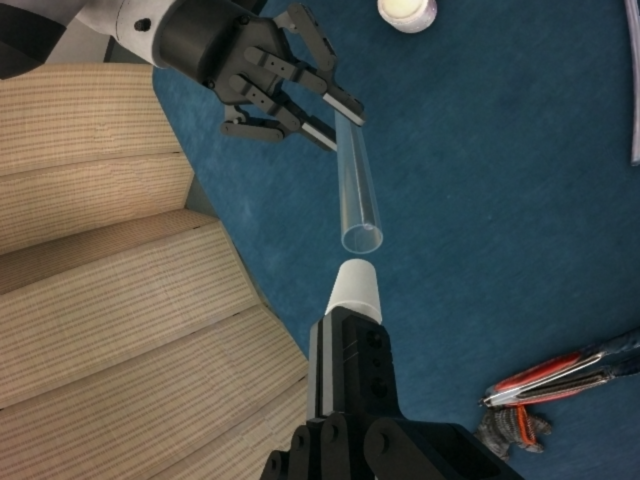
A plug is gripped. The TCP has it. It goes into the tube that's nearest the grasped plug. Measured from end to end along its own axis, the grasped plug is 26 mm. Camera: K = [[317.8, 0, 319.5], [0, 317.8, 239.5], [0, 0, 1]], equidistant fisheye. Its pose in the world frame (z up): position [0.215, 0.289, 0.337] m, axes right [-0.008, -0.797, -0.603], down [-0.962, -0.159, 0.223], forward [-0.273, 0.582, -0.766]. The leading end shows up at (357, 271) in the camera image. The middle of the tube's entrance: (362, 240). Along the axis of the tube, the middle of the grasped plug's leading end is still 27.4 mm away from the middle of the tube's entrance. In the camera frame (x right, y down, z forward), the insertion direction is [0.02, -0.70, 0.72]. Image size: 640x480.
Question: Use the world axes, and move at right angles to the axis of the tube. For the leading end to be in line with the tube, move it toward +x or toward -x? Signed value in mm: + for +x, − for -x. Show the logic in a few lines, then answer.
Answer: Move to the right ≈ 3.6 mm, along [0.12, -0.84, -0.52]
Move away from the viewer ≈ 9.1 mm, along [-0.87, 0.16, -0.46]
x: 3.6 × 0.12 + 9.1 × -0.87 = -7.5 mm
So: -7.5
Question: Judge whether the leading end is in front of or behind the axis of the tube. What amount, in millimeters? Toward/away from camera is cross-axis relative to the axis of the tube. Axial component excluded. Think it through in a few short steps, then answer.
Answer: Leading end at (357, 271), tube at (362, 240)
Gap along the axis ≈ 27.4 mm
Pushed straight in, it lands at (354, 227)
Its miss has a component of 13.4 px toward the viewer
Scale that way ≈ 1.48 px/mm
Offset = 13.4 / 1.48 = 9.1 mm
So: 9.1 mm in front
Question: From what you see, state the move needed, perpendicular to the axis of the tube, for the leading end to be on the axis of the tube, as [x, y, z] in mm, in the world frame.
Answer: [-7.5, -1.5, -6.0]
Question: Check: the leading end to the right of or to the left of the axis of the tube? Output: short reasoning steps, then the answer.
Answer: Leading end at (357, 271), tube at (362, 240)
Gap along the axis ≈ 27.4 mm
Pushed straight in, it lands at (354, 227)
Its miss has a component of 7.3 px to the left
Scale that way ≈ 2.03 px/mm
Offset = 7.3 / 2.03 = 3.6 mm
So: Left
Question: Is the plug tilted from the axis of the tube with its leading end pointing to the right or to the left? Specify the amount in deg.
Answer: 6° right
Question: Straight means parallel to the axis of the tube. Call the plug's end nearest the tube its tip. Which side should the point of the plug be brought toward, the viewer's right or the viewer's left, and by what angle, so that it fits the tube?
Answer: The viewer's left, 6°
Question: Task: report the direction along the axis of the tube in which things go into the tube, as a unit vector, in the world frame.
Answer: [0.47, 0.51, -0.72]
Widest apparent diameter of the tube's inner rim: 37 px
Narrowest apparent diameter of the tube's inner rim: 26 px
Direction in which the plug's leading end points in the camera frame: [0.15, -0.62, 0.77]
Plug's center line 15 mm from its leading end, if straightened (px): (359, 300)
